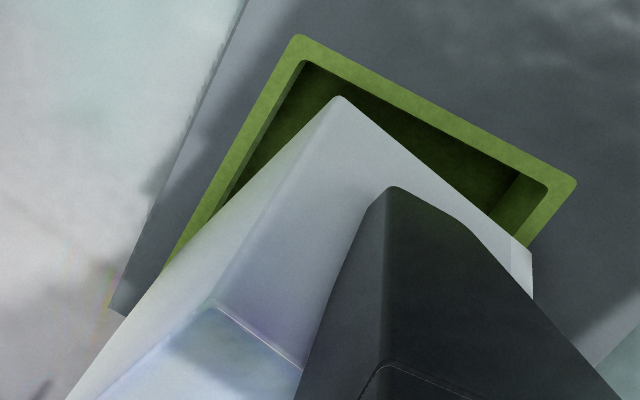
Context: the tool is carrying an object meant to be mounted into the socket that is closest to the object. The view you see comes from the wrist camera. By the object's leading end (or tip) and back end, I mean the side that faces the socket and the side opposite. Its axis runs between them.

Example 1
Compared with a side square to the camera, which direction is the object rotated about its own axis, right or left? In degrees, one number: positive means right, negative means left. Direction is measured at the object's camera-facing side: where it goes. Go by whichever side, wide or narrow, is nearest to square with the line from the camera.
22
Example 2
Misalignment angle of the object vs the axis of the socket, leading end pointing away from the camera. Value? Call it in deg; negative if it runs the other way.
-5
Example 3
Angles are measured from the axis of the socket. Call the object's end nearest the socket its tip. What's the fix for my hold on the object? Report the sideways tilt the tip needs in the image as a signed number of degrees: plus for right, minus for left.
-2°
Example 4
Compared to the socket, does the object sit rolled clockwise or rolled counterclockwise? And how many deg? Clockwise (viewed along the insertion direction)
clockwise, 12°
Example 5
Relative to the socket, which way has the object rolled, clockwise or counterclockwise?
clockwise
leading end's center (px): [341, 253]
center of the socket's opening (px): [345, 237]
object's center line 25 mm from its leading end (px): [291, 378]
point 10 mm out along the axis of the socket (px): [334, 273]
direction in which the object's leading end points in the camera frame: [0.25, -0.49, 0.84]
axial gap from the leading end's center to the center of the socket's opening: 4.6 mm
